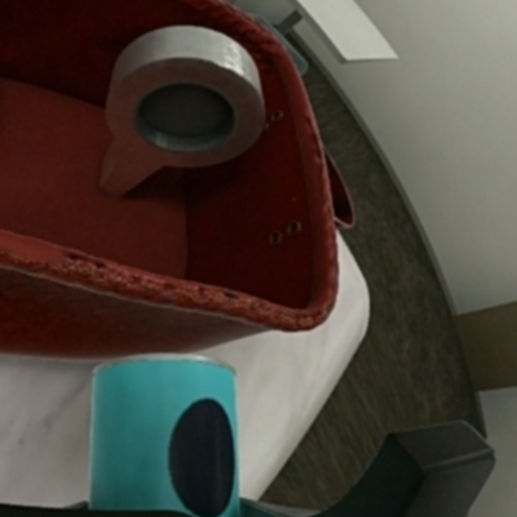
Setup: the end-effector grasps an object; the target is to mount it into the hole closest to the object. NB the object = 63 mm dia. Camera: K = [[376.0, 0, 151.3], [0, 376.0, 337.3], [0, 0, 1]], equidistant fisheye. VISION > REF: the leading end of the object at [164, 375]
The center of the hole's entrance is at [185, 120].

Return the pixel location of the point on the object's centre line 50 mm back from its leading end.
[164, 490]

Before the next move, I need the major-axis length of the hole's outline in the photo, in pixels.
100 px

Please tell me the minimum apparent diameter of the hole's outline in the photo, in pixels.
67 px

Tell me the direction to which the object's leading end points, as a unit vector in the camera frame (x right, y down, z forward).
[0.01, -0.94, 0.35]

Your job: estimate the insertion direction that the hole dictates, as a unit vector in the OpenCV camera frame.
[0.06, -0.97, 0.22]

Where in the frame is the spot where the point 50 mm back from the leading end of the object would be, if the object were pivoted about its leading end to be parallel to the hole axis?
[157, 488]

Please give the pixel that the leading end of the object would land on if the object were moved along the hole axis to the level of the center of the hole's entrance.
[176, 102]

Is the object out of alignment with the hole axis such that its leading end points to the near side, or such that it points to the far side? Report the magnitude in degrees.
far side, 8°

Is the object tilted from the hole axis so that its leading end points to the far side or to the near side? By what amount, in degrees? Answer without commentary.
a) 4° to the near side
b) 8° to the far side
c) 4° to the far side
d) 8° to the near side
b

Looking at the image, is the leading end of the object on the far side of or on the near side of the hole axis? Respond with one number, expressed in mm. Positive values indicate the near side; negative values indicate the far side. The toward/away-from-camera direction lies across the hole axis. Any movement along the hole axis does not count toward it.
15.9

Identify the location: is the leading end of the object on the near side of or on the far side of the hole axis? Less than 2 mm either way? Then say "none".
near side

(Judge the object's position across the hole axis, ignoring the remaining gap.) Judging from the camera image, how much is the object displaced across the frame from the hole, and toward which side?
6.0 mm toward the left

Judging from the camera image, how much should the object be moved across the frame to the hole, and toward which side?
6.0 mm toward the right
